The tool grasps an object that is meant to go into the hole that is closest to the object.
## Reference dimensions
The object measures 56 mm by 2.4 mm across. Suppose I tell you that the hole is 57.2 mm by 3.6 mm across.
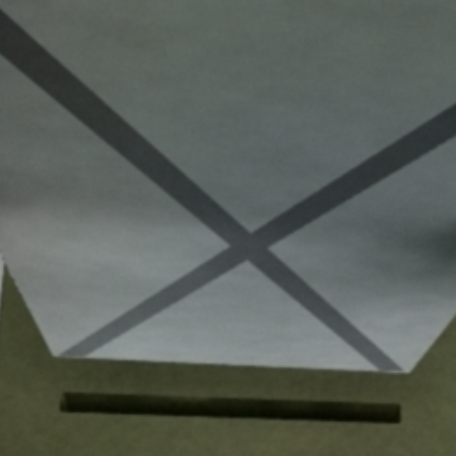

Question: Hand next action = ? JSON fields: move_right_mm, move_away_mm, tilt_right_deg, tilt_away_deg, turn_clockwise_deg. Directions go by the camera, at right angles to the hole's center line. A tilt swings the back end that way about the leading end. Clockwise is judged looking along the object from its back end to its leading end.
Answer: {"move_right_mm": 0.0, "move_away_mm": -2.0, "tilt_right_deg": -1, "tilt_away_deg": 11, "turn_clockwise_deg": 0}
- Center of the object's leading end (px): (233, 357)
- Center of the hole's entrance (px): (232, 407)
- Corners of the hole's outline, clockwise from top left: (60, 392), (400, 403), (400, 423), (59, 412)
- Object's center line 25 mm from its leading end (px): (238, 319)
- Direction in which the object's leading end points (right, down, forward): [-0.10, 0.21, 0.97]
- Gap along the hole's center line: 17.2 mm
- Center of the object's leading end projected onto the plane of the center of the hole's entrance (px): (232, 397)
